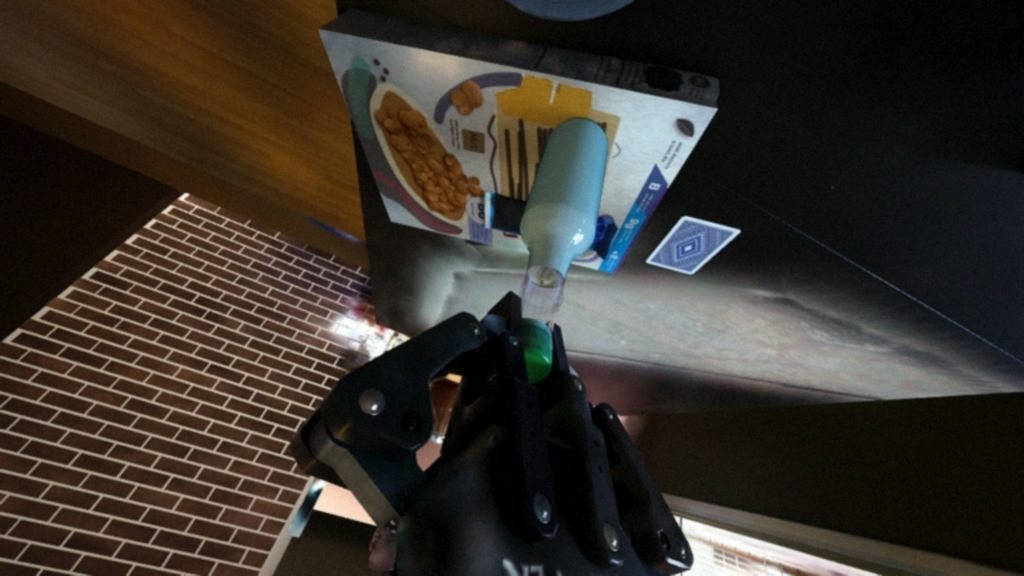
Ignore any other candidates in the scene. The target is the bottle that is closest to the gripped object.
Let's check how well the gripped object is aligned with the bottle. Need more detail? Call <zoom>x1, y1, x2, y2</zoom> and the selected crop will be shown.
<zoom>480, 300, 580, 400</zoom>
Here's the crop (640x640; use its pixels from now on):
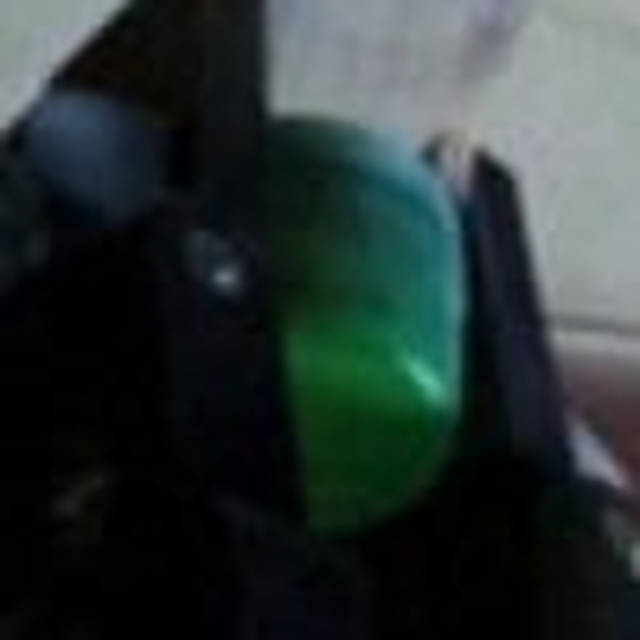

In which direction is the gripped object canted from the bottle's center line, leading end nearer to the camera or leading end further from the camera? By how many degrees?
23 degrees further

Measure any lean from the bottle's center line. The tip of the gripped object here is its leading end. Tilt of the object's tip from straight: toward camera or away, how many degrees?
Away, 23°

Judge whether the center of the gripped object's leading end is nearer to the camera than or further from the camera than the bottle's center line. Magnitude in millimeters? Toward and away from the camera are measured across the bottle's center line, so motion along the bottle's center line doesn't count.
0.1 mm further
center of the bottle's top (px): (342, 168)
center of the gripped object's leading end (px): (298, 230)
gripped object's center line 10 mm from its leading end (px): (293, 325)
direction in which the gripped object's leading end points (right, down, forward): [0.08, -0.59, 0.80]
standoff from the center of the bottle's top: 6.2 mm
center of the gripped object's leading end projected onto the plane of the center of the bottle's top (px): (315, 162)
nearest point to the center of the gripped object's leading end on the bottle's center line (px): (325, 237)
